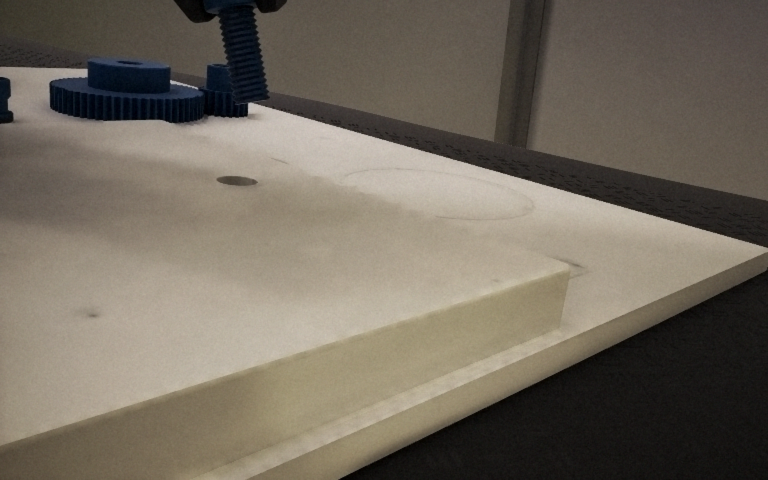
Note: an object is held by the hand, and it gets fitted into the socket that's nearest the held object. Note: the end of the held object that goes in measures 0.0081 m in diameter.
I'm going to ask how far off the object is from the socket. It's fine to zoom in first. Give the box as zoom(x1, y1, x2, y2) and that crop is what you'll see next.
zoom(100, 0, 380, 280)
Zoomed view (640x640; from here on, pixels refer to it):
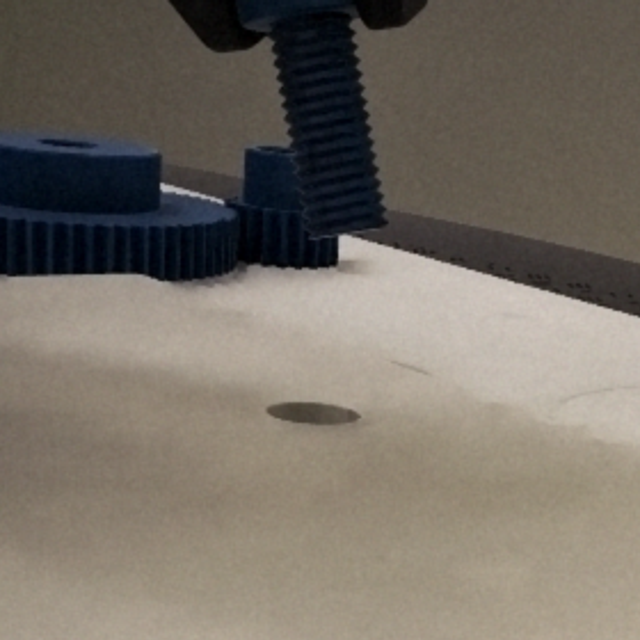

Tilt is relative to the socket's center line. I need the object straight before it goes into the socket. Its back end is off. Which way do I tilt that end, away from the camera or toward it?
Toward the camera.

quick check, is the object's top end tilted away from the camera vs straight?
yes

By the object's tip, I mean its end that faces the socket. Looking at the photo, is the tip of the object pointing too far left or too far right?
It's pointing too far right.

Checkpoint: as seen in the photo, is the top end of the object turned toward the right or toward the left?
left

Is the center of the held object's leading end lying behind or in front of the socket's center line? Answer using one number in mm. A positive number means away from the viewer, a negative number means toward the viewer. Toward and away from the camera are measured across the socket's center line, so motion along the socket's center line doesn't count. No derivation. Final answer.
0

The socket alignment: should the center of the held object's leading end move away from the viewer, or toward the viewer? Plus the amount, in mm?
0 mm

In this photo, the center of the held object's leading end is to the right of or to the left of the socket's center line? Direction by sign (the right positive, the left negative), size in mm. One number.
2

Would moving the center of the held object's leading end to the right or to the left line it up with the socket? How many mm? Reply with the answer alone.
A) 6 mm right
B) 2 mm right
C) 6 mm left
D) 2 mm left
D

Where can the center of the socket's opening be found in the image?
[313, 412]

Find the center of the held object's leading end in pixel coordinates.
[348, 233]

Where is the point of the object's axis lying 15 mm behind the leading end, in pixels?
[319, 74]

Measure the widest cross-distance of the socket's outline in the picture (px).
92

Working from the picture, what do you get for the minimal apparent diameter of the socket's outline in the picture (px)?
21

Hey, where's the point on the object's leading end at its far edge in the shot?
[349, 234]

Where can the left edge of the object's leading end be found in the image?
[305, 239]

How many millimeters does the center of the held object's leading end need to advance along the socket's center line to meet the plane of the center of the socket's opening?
18 mm

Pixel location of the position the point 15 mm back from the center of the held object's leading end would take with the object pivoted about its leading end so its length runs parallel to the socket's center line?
[357, 73]

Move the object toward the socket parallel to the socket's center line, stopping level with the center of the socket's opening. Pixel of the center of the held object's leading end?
[338, 413]
